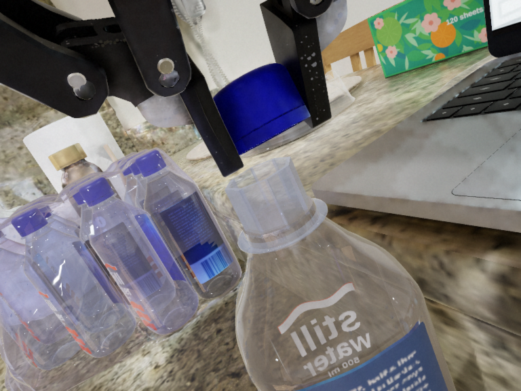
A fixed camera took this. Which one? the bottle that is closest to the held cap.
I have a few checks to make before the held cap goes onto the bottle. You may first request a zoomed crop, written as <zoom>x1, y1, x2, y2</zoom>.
<zoom>200, 40, 390, 230</zoom>
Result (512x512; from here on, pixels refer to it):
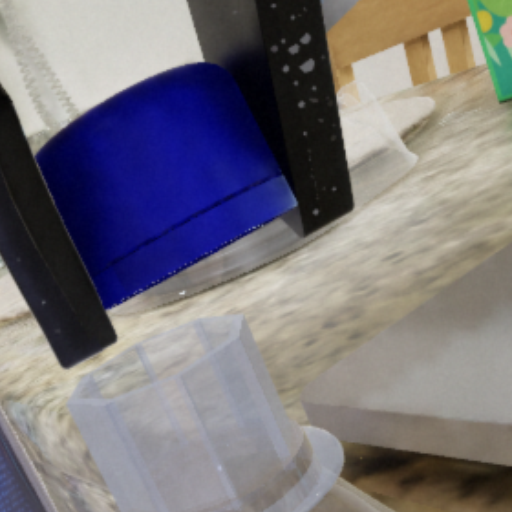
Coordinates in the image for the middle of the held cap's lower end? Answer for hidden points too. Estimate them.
(195, 261)
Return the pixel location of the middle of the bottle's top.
(155, 358)
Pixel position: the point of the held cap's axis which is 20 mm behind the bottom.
(120, 118)
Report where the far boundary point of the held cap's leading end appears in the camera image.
(194, 264)
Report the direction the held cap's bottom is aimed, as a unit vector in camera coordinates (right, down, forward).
[0.48, 0.87, 0.11]
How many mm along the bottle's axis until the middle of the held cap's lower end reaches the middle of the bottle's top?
6.8 mm
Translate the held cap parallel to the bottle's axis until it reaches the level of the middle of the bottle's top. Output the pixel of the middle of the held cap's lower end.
(216, 309)
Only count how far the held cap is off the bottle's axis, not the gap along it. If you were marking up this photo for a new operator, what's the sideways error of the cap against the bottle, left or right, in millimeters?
Right, 9.4 mm
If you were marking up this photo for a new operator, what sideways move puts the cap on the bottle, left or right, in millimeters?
Left, 9.4 mm
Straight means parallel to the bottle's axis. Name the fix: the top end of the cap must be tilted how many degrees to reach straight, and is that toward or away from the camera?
11 degrees toward the camera
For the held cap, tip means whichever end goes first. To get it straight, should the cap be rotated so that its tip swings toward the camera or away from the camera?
Away from the camera
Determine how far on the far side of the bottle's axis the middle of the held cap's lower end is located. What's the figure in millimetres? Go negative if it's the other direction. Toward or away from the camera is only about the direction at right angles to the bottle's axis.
10.1
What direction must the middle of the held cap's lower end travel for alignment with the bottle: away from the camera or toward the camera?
Toward
